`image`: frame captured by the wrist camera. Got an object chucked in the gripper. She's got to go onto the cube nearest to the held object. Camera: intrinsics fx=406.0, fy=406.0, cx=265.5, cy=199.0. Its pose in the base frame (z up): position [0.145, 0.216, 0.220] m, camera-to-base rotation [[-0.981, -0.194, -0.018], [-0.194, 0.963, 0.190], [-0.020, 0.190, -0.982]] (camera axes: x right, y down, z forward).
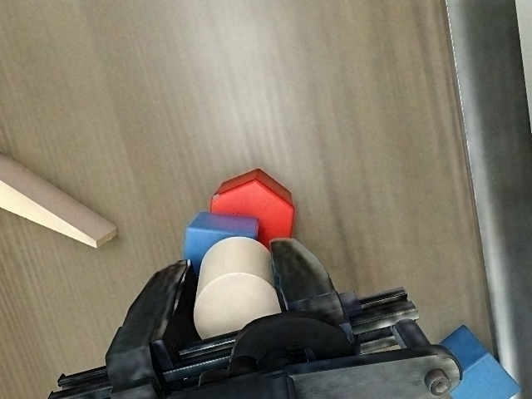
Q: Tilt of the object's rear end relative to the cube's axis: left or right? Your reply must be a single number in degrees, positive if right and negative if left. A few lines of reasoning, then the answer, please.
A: Leading end at (237, 271)
20 mm back along its center line: (237, 300)
If it were straight, that would be at (232, 293)
The difference has a component of 6.8 px right
At about 2.95 px/mm, that's 6.8 / 2.95 = 2.3 mm
Its rear end leans asin(2.3 / 20) = 7° that way, so its leading end points left
=> 7
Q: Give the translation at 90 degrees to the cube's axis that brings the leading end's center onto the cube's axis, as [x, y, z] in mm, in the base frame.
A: [8.3, 1.2, 0.0]
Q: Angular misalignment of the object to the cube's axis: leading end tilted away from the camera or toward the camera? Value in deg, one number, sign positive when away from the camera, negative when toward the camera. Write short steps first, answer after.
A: If it were straight, the object would be seen about 22° from end-on
It's seen about 28° from end-on
Its rear end leans 28 - 22 = 6° away from the camera, so its leading end points toward the camera
=> -6
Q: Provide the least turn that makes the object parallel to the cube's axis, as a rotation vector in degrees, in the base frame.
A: [6, 6, 0]
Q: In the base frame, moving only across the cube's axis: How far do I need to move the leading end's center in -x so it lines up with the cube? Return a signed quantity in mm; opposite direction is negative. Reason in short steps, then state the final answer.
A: Move right ≈ -8.1 mm, along [-0.99, 0.11, 0.00]
Move away from the camera ≈ 2.1 mm, along [0.11, 0.99, 0.00]
x: -8.1 × -0.99 + 2.1 × 0.11 = 8.2 mm
=> -8.2
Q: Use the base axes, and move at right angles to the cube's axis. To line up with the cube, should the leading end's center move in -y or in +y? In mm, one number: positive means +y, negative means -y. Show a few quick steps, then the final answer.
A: Move right ≈ -8.1 mm, along [-0.99, 0.11, 0.00]
Move away from the camera ≈ 2.1 mm, along [0.11, 0.99, 0.00]
y: -8.1 × 0.11 + 2.1 × 0.99 = 1.2 mm
=> 1.2
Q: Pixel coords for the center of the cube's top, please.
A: (217, 267)
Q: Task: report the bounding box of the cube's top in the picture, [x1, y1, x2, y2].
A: [178, 225, 257, 308]
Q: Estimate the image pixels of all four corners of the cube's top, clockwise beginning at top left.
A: (184, 225), (257, 234), (248, 308), (178, 299)
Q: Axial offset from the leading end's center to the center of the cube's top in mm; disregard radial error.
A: 3.3 mm
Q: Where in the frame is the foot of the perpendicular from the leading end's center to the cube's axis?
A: (216, 270)
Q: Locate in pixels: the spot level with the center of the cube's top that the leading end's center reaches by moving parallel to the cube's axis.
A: (238, 268)
